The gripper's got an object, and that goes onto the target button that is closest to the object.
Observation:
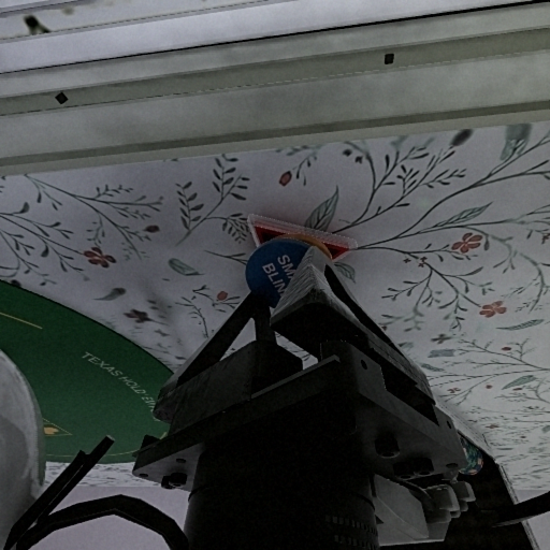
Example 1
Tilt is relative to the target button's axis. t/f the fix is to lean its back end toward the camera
false

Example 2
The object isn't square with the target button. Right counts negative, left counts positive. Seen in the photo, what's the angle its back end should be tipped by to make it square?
-8°

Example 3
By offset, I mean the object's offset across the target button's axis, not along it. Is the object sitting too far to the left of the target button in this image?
Yes

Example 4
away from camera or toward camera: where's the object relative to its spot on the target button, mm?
toward camera, 4.0 mm

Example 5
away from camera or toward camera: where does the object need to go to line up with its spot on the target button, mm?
away from camera, 4.0 mm
